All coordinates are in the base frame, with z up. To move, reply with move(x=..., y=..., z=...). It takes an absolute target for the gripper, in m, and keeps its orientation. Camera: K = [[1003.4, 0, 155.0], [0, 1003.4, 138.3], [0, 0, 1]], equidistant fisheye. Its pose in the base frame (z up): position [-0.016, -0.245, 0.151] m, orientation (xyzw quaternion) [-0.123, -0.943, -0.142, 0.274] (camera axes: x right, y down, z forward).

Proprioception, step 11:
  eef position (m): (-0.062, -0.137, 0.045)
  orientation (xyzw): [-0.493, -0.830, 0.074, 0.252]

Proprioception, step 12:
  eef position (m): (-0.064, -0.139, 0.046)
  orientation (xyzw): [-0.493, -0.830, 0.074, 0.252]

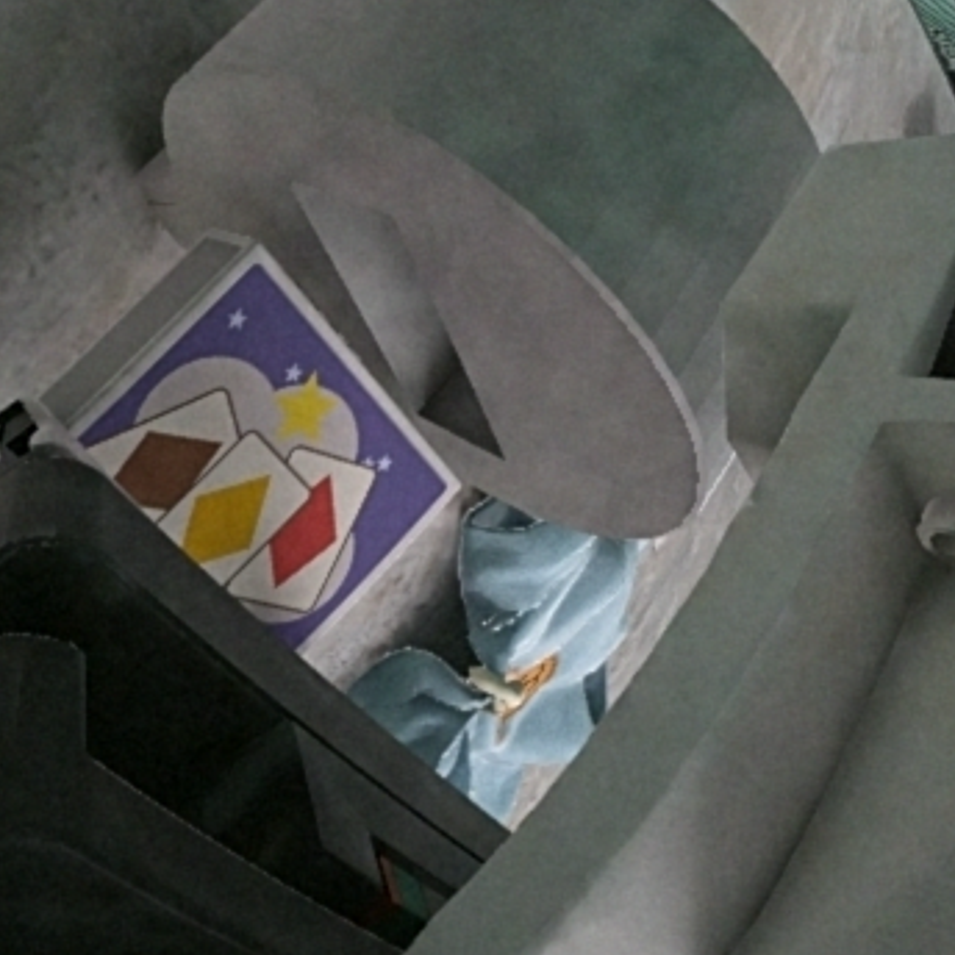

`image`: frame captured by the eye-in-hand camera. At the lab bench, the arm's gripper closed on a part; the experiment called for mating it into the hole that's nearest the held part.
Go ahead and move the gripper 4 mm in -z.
move(x=-0.064, y=-0.139, z=0.042)
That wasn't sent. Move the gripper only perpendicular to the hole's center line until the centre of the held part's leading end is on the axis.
move(x=-0.061, y=-0.146, z=0.059)
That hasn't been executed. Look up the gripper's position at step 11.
(-0.062, -0.137, 0.045)
